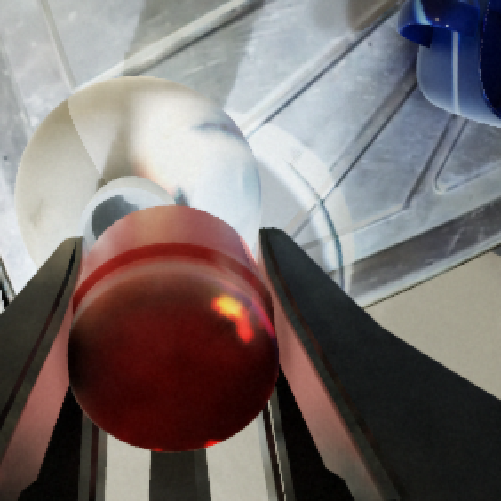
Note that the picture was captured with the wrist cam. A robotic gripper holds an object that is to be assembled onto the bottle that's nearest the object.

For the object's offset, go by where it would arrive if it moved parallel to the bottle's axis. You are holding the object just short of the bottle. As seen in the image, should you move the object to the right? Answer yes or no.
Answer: No

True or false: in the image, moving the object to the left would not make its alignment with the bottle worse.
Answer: True

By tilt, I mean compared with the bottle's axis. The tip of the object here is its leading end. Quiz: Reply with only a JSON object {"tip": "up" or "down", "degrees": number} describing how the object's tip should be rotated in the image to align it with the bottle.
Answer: {"tip": "down", "degrees": 3}

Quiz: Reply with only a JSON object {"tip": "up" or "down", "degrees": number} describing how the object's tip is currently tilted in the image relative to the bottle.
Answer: {"tip": "up", "degrees": 3}
